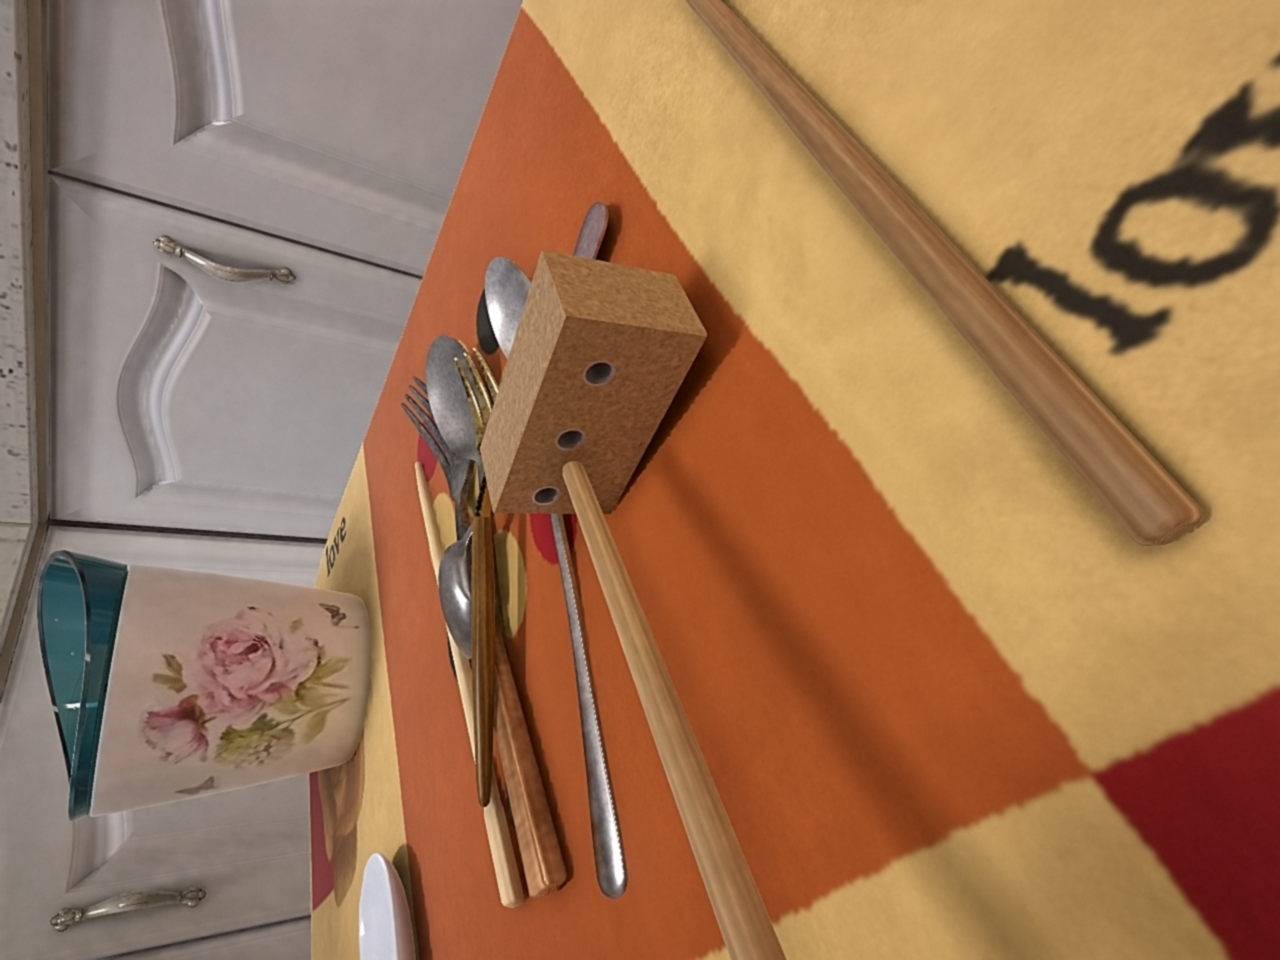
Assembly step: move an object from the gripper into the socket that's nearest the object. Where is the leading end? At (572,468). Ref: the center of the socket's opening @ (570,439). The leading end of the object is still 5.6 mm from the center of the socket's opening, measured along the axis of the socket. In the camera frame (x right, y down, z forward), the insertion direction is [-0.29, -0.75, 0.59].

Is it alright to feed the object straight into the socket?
No. Tilt the object's rear end 2° left and 11° farther from the camera, pivoting on its leading end. Move the object 2 mm right and 3 mm closer to the camera. Then guide it straight in.

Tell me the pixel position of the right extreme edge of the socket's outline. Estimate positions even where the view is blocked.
(583,435)

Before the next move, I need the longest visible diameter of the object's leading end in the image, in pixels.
22

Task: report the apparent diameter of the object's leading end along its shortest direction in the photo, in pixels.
17

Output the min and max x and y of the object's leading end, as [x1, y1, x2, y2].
[561, 459, 582, 476]

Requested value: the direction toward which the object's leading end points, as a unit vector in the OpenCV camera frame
[-0.30, -0.61, 0.74]

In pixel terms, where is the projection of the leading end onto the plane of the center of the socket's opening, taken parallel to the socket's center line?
(566,450)

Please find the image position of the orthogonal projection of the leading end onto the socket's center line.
(576,457)

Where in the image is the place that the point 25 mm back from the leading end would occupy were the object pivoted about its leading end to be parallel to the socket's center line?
(598,554)
